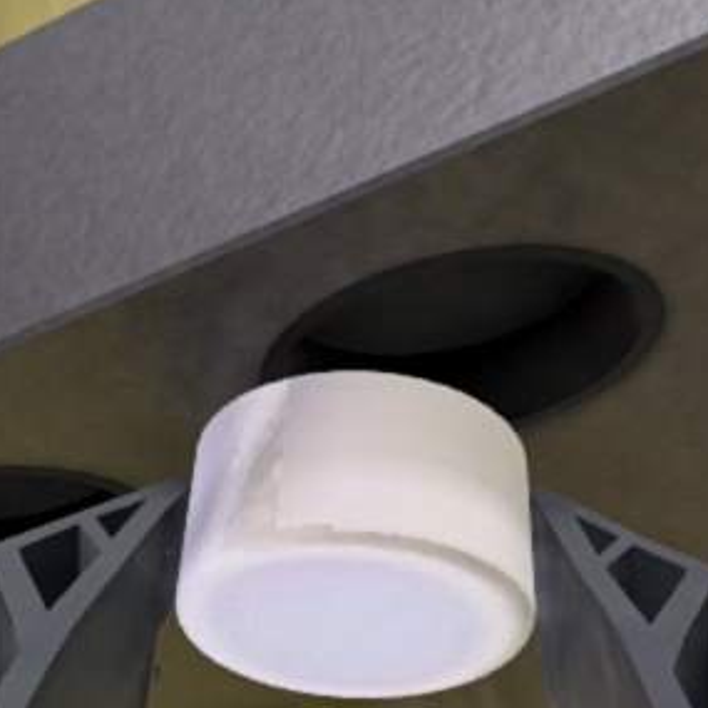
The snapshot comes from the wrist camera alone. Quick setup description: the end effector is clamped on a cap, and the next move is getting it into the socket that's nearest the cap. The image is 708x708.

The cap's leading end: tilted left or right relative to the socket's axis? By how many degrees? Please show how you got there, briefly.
Leading end at (361, 459)
10 mm back along its center line: (356, 575)
If it were straight, that would be at (380, 580)
The difference has a component of 21.9 px left
At about 12.72 px/mm, that's 21.9 / 12.72 = 1.7 mm
Its back end leans asin(1.7 / 10) = 10° that way, so its leading end points right
Answer: 10 degrees right
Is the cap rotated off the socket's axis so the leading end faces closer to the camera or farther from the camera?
Farther
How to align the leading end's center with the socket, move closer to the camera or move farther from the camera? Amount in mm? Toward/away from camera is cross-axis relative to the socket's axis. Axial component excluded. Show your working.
Leading end at (361, 459), socket at (464, 356)
Gap along the axis ≈ 5.1 mm
Pushed straight in, it lands at (352, 402)
Its miss has a component of 24.2 px farther from the camera
Scale that way ≈ 5.22 px/mm
Offset = 24.2 / 5.22 = 4.6 mm
Answer: 4.6 mm closer
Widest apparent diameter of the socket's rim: 368 px
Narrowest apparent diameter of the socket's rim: 166 px
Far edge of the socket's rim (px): (472, 431)
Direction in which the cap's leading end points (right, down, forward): [0.03, -0.66, 0.75]
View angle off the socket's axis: 64 degrees
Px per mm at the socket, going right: 11.9
